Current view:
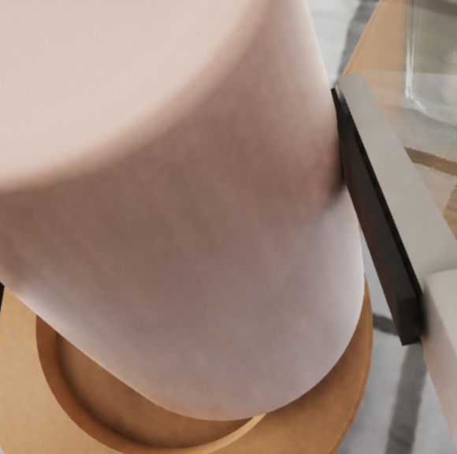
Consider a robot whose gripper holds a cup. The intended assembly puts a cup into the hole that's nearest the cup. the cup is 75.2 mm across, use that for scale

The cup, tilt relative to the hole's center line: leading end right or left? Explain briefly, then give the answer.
Leading end at (223, 279)
50 mm back along its center line: (172, 195)
If it were straight, that would be at (213, 255)
The difference has a component of 41.6 px left
At about 5.0 px/mm, that's 41.6 / 5.0 = 8.3 mm
Its tail end leans asin(8.3 / 50) = 10° that way, so its leading end points right
=> right
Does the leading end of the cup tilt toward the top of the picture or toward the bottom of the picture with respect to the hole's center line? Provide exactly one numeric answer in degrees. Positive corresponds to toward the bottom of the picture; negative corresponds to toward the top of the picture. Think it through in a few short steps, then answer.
Leading end at (223, 279)
50 mm back along its center line: (172, 195)
If it were straight, that would be at (213, 255)
The difference has a component of 62.3 px toward the top of the picture
At about 4.93 px/mm, that's 62.3 / 4.93 = 12.6 mm
Its tail end leans asin(12.6 / 50) = 15° that way, so its leading end points toward the bottom of the picture
=> 15
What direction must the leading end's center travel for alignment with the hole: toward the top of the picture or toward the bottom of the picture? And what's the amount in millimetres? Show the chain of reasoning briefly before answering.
Leading end at (223, 279), hole at (164, 320)
Gap along the axis ≈ 14.0 mm
Pushed straight in, it lands at (225, 284)
Its miss has a component of 36.4 px toward the top of the picture
Scale that way ≈ 3.36 px/mm
Offset = 36.4 / 3.36 = 10.8 mm
=> down, 10.8 mm
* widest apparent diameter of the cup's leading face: 273 px
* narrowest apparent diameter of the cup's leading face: 252 px
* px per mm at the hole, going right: 3.3
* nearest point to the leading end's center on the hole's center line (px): (158, 319)
